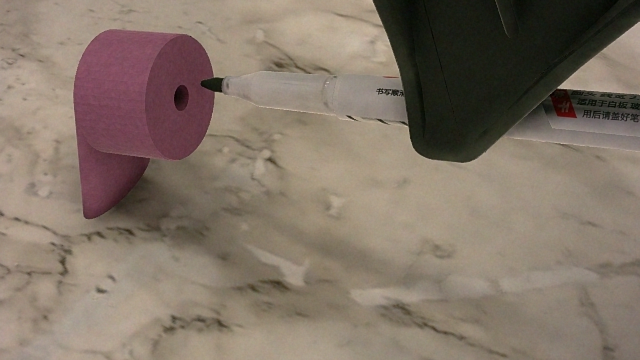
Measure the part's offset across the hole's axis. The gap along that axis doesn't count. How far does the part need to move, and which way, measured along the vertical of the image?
4 mm toward the bottom

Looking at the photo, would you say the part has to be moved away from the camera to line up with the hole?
Yes

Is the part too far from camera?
No
